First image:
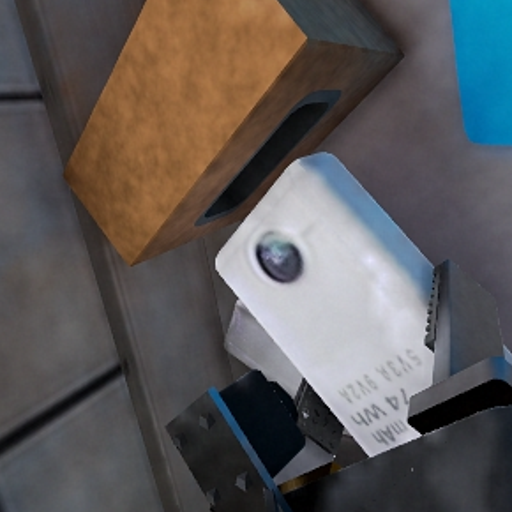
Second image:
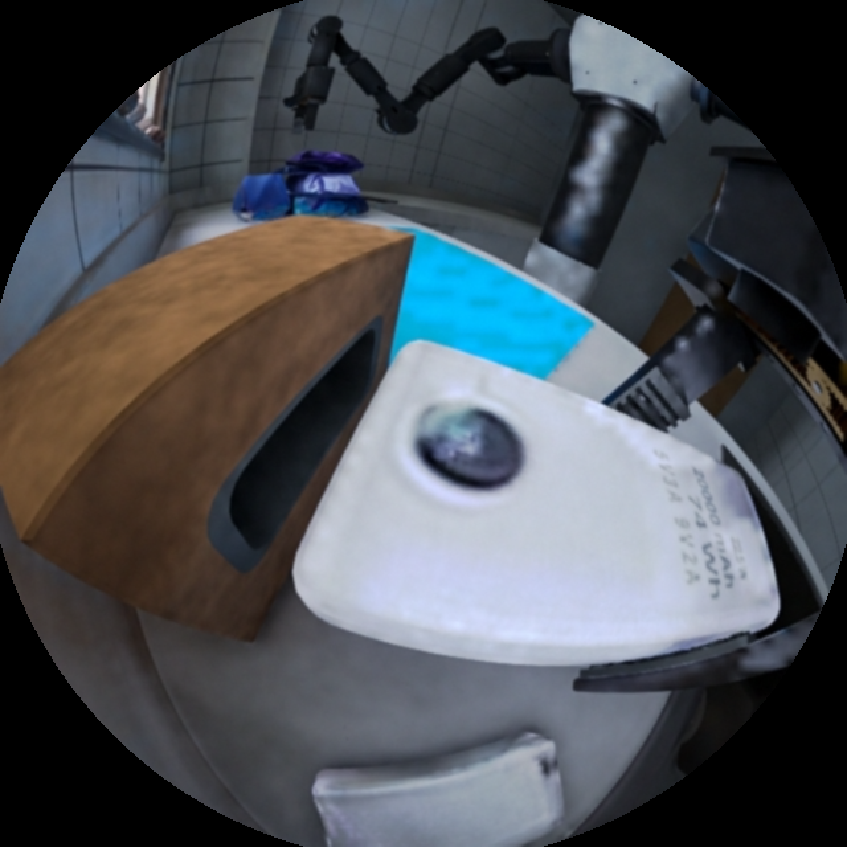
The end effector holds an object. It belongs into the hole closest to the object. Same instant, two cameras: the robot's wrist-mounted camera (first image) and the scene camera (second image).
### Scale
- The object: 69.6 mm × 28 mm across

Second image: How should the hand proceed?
Tilt the object's tail end 3° toward the bottom of the picture and 2° toward the viewer, pivoting on its leading end. Shift the object 3.1 mm toward the top of the picture and 10.2 mm away from the viewer. Then push it straight in.

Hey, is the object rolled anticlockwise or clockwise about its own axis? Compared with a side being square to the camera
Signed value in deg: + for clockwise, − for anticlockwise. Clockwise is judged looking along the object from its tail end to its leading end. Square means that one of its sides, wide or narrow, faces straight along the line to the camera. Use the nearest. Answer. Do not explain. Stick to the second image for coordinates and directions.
35

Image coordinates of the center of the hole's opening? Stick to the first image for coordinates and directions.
(263, 164)

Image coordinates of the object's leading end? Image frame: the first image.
(263, 206)

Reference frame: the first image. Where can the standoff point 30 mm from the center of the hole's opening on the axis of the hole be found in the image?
(307, 221)

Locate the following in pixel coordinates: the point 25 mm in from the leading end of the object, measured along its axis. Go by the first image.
(302, 252)

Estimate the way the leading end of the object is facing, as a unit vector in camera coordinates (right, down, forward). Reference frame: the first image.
[-0.65, -0.76, 0.11]

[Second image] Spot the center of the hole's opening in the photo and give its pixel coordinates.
(319, 423)

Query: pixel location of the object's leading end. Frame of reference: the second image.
(354, 451)

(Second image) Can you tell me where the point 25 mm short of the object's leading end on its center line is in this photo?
(464, 486)

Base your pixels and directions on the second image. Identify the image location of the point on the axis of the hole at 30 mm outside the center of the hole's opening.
(427, 465)

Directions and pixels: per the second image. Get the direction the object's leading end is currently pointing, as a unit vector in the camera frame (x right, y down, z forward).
[-0.95, -0.30, 0.00]

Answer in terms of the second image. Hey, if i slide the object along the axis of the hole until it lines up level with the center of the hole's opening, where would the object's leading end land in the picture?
(300, 429)

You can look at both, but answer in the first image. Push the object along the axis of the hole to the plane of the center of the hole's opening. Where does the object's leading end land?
(242, 180)

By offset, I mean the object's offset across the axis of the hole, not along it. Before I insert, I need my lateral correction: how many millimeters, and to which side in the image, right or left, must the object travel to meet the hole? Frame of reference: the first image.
10.7 mm, right
